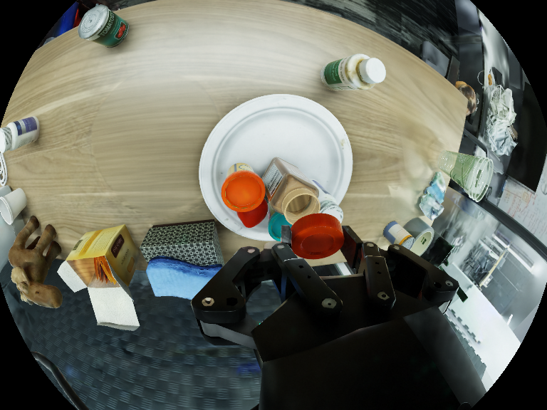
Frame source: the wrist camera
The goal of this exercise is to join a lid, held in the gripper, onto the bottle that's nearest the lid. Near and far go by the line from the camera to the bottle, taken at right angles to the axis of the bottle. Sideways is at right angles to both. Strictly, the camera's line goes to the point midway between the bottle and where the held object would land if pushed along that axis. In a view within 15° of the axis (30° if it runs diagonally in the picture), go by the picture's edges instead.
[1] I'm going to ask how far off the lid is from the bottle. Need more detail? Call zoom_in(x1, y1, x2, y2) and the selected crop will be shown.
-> zoom_in(240, 170, 360, 290)
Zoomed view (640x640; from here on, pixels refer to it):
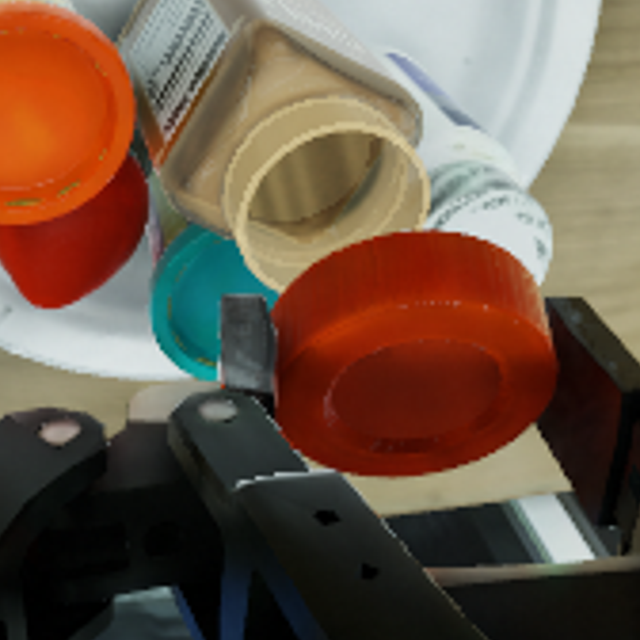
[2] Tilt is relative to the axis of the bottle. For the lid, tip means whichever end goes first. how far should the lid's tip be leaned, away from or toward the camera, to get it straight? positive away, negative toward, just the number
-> +4°
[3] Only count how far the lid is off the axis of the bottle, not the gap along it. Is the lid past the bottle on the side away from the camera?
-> Yes
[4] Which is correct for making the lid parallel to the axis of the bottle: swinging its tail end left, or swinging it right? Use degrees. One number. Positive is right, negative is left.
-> 17
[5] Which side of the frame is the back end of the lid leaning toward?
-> Left
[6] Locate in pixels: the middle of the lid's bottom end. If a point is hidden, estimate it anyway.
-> [405, 329]
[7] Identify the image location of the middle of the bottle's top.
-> [336, 215]
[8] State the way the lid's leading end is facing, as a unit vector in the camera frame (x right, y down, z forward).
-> [0.01, -0.65, 0.76]
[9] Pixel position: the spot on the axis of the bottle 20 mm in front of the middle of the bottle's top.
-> [375, 274]
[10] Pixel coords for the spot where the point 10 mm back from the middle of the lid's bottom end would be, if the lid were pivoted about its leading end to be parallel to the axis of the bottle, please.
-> [429, 368]
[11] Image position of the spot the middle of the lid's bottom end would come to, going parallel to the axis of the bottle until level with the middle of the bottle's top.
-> [338, 225]
